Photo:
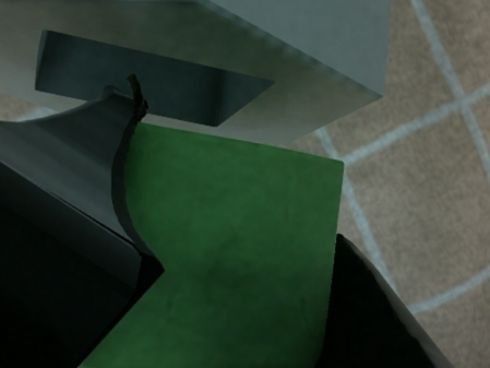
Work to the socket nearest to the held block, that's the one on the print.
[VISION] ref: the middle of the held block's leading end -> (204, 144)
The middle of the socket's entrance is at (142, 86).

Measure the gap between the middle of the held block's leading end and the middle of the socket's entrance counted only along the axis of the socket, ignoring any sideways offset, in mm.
9.2 mm

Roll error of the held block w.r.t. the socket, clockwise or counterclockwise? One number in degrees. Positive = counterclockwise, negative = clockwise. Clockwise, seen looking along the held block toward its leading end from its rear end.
-3

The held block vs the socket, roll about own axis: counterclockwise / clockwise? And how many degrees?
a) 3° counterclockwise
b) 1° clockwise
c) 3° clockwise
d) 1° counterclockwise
c

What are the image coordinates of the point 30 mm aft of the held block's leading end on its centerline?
(175, 331)

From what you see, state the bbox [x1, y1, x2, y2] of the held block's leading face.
[87, 110, 347, 168]

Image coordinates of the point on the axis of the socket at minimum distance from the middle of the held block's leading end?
(133, 137)

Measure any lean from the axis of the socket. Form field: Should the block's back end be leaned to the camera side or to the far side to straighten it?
The back end should be leaned 5° to the camera side.

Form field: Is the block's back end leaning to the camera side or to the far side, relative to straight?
The back end leans 5° to the far side.

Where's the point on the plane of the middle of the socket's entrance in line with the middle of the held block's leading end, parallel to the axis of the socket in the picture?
(212, 92)

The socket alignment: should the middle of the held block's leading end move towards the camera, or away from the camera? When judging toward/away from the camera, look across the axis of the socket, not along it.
away

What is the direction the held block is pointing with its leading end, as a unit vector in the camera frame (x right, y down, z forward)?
[0.15, -0.97, 0.19]

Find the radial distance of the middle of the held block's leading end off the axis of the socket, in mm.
12.3 mm
